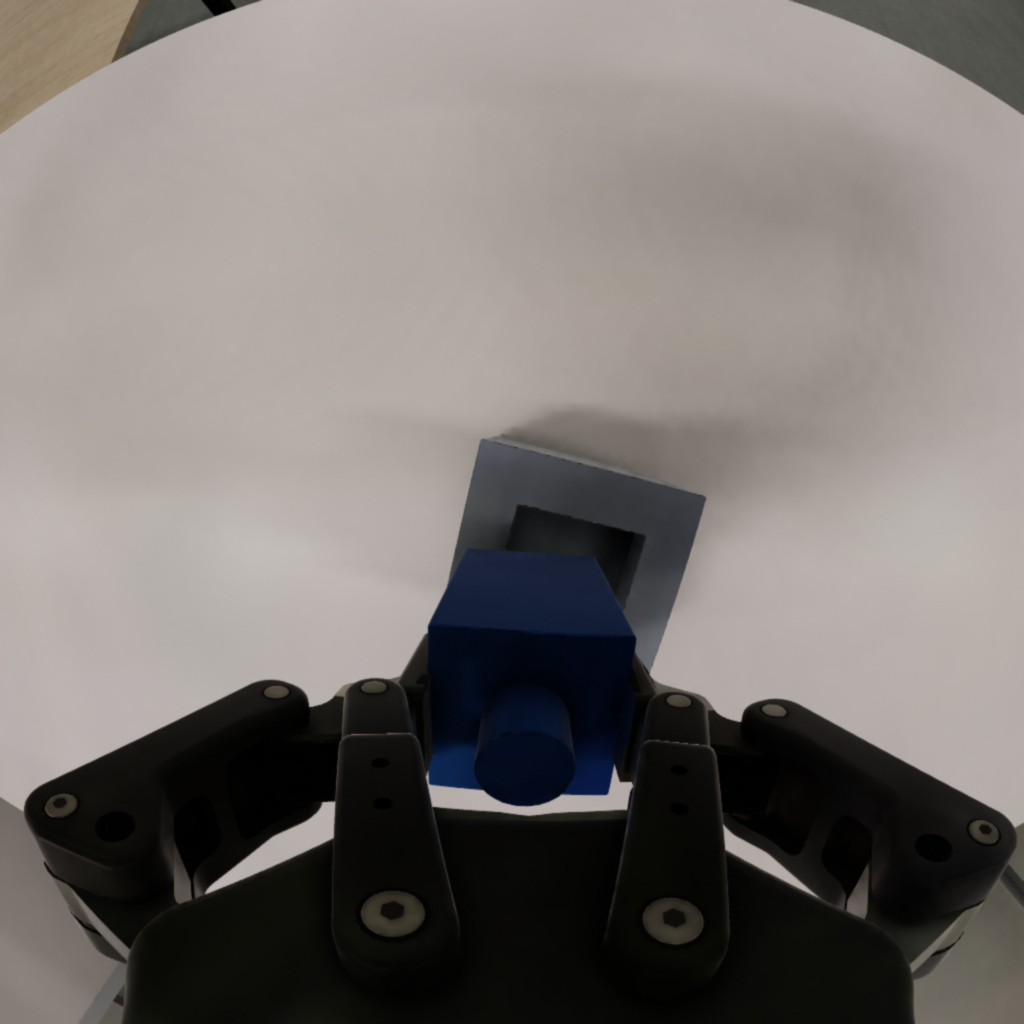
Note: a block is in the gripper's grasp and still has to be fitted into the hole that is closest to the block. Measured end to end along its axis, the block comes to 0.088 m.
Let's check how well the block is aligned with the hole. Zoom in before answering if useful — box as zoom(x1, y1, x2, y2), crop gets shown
zoom(310, 420, 760, 870)
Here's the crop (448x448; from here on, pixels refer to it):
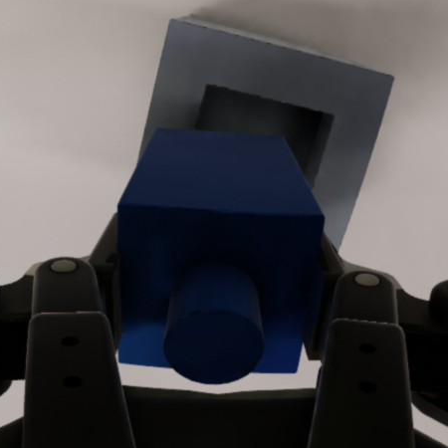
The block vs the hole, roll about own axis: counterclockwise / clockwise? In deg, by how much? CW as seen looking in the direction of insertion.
counterclockwise, 10°
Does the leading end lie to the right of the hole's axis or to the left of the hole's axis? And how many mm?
left, 16 mm
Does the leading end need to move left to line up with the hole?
no
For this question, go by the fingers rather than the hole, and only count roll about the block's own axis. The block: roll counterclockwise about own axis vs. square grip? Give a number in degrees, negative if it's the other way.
-1
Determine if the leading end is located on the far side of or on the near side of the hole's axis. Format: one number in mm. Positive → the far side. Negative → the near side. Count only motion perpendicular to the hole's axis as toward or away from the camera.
3
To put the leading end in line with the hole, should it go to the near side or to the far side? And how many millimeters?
near side, 3 mm
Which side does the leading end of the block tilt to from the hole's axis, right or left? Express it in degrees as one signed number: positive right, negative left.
0
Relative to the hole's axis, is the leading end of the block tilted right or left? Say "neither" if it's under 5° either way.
neither
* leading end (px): [215, 192]
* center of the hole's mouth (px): [254, 162]
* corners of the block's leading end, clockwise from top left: [155, 127], [284, 135], [270, 251], [150, 243]
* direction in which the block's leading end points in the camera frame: [0.03, -0.16, 0.99]
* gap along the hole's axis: 20 mm
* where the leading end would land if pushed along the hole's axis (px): [215, 174]
